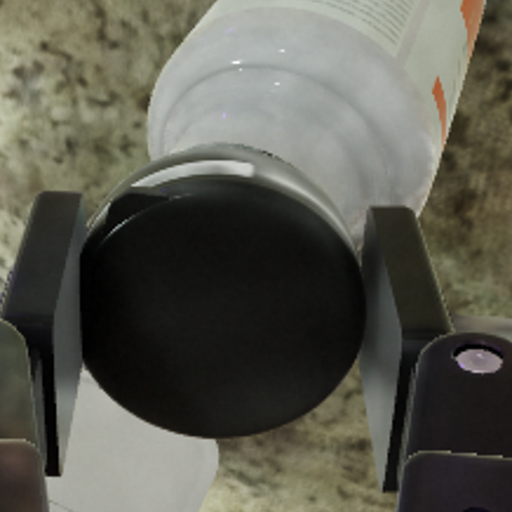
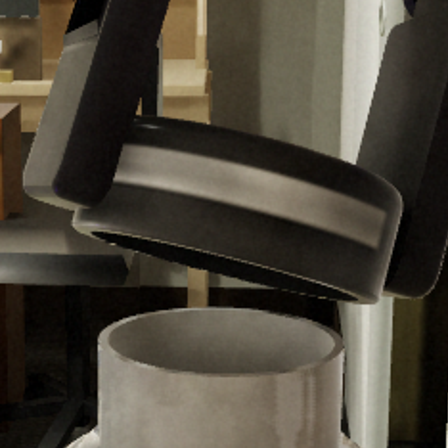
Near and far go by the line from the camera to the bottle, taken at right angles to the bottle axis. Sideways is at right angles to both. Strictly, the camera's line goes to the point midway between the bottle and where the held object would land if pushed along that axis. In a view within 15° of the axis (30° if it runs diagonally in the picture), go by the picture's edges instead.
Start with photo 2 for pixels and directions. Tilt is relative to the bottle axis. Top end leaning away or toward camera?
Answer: away

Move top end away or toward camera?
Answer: toward

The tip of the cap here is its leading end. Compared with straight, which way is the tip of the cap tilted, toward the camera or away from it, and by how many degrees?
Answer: Toward the camera, 17.3°

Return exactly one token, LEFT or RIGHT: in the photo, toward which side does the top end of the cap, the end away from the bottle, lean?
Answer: RIGHT
